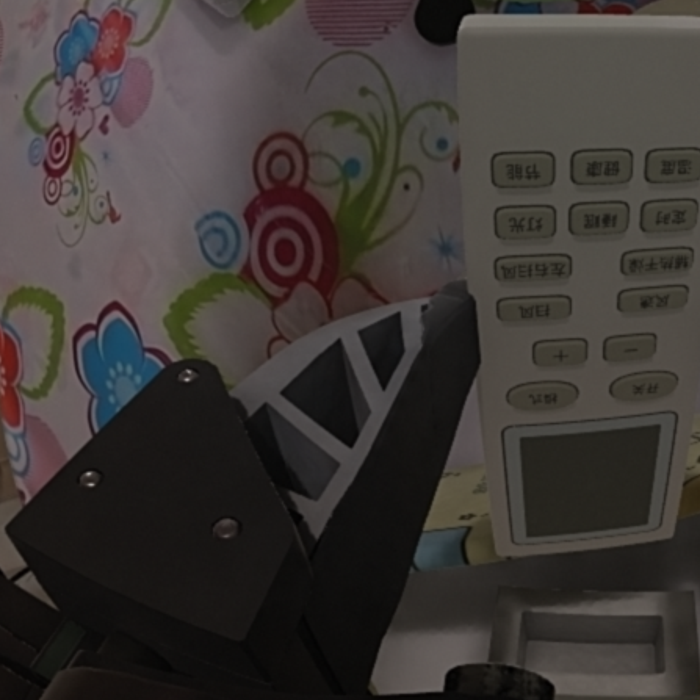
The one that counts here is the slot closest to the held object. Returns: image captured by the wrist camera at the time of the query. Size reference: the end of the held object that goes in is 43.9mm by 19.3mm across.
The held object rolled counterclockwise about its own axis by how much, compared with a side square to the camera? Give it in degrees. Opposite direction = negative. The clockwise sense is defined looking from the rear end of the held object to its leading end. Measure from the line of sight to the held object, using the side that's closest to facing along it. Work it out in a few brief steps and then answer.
Across its leading end, its midline runs from (494, 529) to (664, 512)
Square to the camera, that would run from (494, 518) to (667, 522)
So it's rolled about 10° counterclockwise
=> 10
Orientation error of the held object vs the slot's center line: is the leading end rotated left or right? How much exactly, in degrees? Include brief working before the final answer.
Leading end at (580, 523)
50 mm back along its center line: (584, 381)
If it were straight, that would be at (581, 397)
The difference has a component of 1.7 px right
At about 4.9 px/mm, that's 1.7 / 4.9 = 0.3 mm
Its rear end leans asin(0.3 / 50) = 0° that way
=> 0°
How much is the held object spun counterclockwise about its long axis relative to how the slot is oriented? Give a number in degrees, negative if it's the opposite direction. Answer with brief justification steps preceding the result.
Across its leading end, its midline runs from (494, 529) to (664, 512)
Matched to the slot, that would run from (495, 516) to (667, 524)
So it's rolled about 11° counterclockwise
=> 11
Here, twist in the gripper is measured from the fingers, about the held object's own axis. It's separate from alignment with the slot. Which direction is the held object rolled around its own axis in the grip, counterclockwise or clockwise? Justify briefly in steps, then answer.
Across its leading end, its midline runs from (494, 529) to (664, 512)
Square in the fingers, that would run from (494, 518) to (667, 522)
So it's rolled about 10° counterclockwise
=> counterclockwise
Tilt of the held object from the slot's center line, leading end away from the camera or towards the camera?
towards
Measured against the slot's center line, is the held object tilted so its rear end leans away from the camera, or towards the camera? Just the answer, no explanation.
away
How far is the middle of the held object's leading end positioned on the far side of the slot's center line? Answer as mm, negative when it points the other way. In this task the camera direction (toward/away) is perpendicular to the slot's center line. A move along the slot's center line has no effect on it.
7.4
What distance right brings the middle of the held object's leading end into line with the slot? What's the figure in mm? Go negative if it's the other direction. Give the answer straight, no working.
3.8
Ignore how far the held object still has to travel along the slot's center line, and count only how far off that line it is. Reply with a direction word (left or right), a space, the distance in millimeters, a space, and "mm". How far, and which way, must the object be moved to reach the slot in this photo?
right 3.8 mm
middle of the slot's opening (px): (591, 644)
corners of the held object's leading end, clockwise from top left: (492, 502), (655, 486), (674, 539), (496, 558)
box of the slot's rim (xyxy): [515, 610, 665, 674]
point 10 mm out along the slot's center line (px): (591, 634)
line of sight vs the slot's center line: 20°
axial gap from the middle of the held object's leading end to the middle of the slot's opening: 75.2 mm
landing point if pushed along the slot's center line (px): (580, 625)
